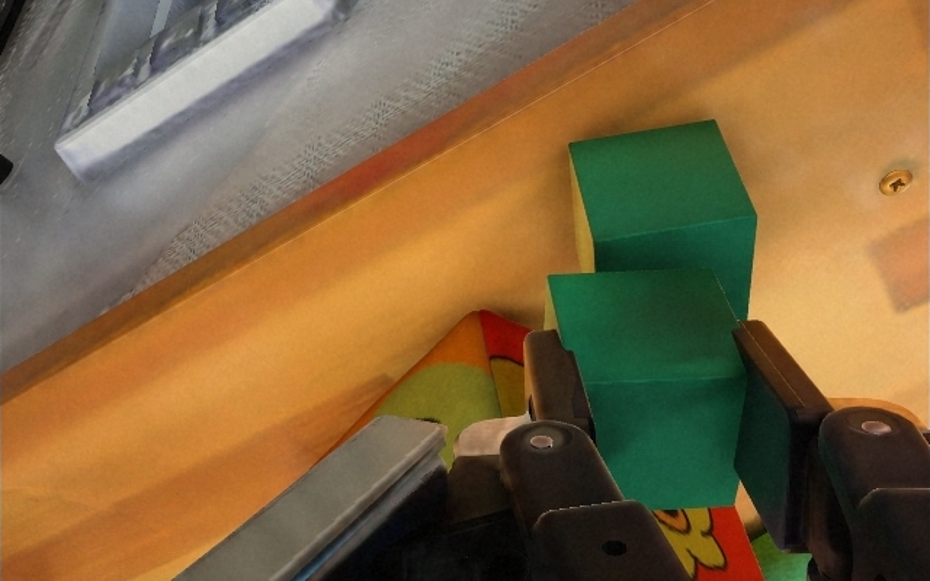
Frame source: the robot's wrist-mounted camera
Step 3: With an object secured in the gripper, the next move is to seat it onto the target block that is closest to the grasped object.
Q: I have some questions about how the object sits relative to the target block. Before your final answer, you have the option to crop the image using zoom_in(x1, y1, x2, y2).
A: zoom_in(360, 71, 870, 581)
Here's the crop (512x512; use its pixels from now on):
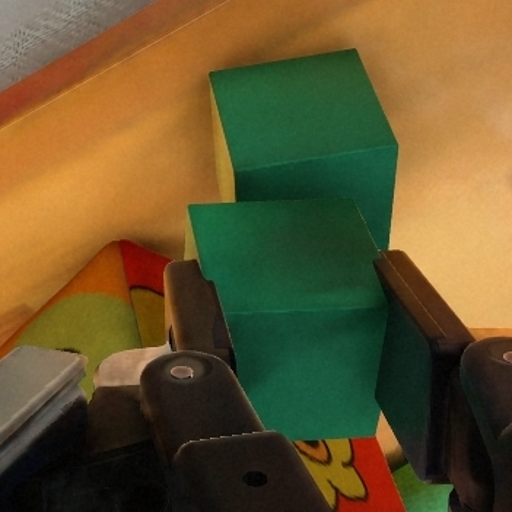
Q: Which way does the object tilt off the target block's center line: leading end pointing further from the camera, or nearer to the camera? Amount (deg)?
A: Further, 9 deg
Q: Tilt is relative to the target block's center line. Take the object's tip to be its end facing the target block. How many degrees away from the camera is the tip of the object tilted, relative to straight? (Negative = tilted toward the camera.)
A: 9°
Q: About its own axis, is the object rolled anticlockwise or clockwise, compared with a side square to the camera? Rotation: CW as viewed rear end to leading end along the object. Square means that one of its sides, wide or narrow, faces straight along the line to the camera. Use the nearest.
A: Clockwise
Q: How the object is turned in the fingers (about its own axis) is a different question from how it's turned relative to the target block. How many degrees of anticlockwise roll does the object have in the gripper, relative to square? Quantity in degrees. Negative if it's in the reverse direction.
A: -2
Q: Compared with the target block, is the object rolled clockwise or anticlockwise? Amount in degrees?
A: Clockwise, 9 deg
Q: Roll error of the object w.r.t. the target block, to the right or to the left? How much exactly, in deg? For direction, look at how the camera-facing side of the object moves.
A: Right, 9 deg
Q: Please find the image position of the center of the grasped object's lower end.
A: [263, 265]
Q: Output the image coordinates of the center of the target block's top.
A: [315, 215]
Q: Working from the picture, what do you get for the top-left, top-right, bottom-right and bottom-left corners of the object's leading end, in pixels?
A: [186, 202], [354, 196], [332, 322], [179, 329]
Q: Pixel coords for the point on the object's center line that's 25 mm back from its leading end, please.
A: [293, 362]
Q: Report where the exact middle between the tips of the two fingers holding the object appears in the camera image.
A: [283, 301]
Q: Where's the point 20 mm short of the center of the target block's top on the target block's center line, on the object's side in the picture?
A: [342, 298]
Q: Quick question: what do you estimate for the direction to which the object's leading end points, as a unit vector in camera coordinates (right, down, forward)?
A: [-0.07, -0.58, 0.81]
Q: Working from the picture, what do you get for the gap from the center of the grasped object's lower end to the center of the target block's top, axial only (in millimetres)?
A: 8 mm
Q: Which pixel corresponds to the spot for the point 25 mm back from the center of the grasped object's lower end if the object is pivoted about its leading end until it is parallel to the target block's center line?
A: [292, 378]
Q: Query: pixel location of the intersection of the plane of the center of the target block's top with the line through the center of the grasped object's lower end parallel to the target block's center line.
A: [254, 232]
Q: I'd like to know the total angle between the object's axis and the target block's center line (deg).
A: 9 deg
